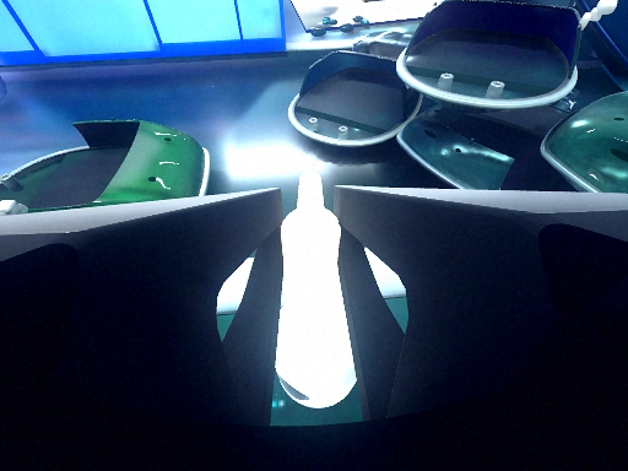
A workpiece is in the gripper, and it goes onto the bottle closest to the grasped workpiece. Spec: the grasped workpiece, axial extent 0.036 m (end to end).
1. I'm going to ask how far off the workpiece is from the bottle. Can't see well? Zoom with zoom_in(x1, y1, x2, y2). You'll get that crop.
zoom_in(180, 100, 430, 350)
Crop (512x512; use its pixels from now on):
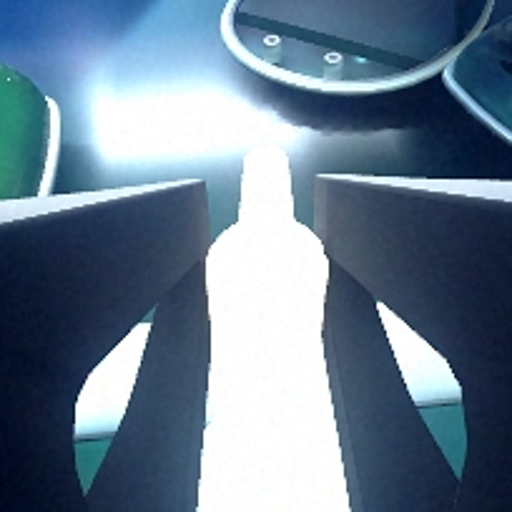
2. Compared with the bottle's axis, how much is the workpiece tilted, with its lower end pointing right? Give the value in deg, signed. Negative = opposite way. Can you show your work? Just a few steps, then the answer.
Lower end at (267, 339)
30 mm back along its center line: (259, 193)
If it were straight, that would be at (262, 196)
The difference has a component of 3.1 px left
At about 8.55 px/mm, that's 3.1 / 8.55 = 0.4 mm
Its rear end leans asin(0.4 / 30) = 1° that way, so its lower end points right
So: 1
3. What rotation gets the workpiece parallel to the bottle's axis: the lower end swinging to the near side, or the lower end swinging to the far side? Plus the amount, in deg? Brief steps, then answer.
If it were straight, the workpiece would be seen about 33° from end-on
It's seen about 34° from end-on
Its rear end leans 34 - 33 = 1° to the far side, so its lower end points to the near side
So: 1° to the far side
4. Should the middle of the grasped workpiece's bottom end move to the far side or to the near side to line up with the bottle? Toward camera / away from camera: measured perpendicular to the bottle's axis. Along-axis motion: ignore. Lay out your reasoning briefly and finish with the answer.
Lower end at (267, 339), bottle at (287, 431)
Gap along the axis ≈ 25.5 mm
Pushed straight on, it lands at (269, 413)
Its miss has a component of 18.1 px to the far side
Scale that way ≈ 4.98 px/mm
Offset = 18.1 / 4.98 = 3.6 mm
So: near side
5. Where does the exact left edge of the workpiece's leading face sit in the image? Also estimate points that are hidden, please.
(212, 339)
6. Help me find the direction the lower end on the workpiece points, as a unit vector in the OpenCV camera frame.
[0.02, 0.64, 0.76]
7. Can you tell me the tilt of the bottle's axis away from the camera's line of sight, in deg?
25
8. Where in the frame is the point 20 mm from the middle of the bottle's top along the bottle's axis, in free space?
(288, 377)
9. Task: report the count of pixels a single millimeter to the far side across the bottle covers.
5.1
